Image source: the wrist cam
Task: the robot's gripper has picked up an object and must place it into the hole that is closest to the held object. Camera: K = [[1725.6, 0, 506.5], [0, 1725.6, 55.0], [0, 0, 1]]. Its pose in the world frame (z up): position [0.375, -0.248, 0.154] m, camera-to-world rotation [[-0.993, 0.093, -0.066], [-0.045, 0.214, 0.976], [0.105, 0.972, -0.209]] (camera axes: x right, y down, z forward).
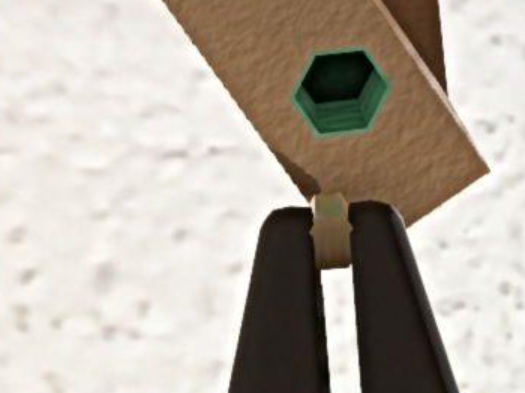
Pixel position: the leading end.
(327, 200)

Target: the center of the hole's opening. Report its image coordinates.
(341, 92)

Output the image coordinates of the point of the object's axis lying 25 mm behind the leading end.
(331, 238)

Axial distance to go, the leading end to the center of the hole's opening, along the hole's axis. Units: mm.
Hard to tell from nearly end-on: probably 0 to 6 mm. A side view would settle it.

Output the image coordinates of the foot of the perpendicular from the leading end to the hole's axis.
(341, 93)

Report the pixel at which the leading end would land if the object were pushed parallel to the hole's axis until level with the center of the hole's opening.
(327, 199)

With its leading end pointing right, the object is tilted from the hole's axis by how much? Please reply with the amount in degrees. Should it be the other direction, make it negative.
1

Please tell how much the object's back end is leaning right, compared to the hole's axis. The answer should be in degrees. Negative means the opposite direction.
-1

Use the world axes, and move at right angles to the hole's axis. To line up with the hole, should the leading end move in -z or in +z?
-z

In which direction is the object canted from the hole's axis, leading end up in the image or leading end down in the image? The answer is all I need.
down

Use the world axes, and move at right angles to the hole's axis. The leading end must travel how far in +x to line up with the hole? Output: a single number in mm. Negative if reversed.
-2.1

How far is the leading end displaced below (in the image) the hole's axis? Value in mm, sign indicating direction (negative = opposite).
9.3

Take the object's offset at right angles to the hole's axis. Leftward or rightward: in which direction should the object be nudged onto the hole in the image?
Rightward

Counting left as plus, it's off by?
1.3 mm

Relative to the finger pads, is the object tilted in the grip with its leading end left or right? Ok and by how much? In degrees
left, 1°

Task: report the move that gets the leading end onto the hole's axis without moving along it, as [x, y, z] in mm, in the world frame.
[-2.1, -3.2, -8.5]

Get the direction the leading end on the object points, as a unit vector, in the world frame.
[0.05, 0.97, -0.24]
